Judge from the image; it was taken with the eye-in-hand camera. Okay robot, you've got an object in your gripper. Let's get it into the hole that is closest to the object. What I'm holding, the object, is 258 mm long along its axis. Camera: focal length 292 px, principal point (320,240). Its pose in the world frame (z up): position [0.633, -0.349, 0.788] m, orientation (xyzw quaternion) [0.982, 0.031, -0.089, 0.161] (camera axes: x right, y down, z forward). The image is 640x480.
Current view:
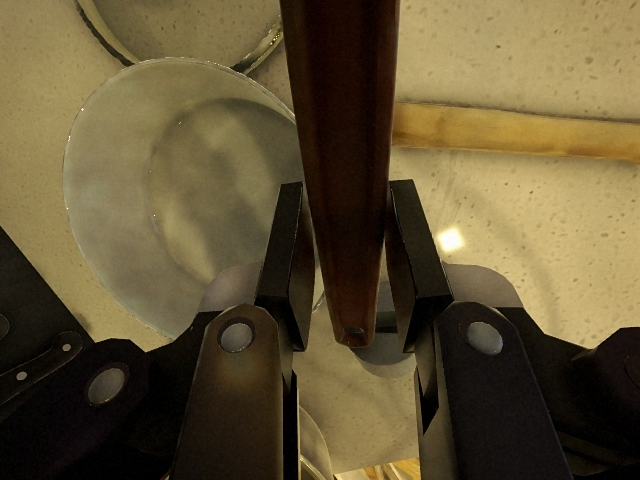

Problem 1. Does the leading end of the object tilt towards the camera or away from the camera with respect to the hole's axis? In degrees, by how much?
Away, 4 degrees

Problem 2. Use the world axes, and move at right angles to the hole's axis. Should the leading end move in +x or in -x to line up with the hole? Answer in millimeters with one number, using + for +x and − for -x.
13.5

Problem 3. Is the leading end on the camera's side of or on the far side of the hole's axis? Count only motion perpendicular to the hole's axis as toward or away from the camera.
Camera's side

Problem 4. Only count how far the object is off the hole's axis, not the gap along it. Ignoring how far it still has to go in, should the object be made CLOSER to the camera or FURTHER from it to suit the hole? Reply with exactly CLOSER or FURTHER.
FURTHER

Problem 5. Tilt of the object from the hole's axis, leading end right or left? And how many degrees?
Left, 10 degrees

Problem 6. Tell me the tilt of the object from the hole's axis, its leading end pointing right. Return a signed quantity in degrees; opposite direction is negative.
-10

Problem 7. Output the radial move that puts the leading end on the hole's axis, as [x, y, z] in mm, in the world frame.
[13.5, 9.9, -8.9]

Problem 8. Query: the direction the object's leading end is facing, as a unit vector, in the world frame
[0.03, -0.82, -0.57]

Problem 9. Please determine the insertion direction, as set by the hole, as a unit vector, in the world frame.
[0.20, -0.79, -0.57]

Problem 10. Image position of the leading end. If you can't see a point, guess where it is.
(354,341)

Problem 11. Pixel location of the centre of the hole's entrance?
(381,322)

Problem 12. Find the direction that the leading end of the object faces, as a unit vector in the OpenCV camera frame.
[0.10, 0.61, 0.79]

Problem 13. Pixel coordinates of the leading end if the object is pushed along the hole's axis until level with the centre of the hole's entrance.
(355,343)

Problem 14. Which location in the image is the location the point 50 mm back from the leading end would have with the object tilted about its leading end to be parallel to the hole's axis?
(331,302)

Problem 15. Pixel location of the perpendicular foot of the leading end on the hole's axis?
(381,320)

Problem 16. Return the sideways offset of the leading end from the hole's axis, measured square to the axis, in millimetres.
19.0 mm
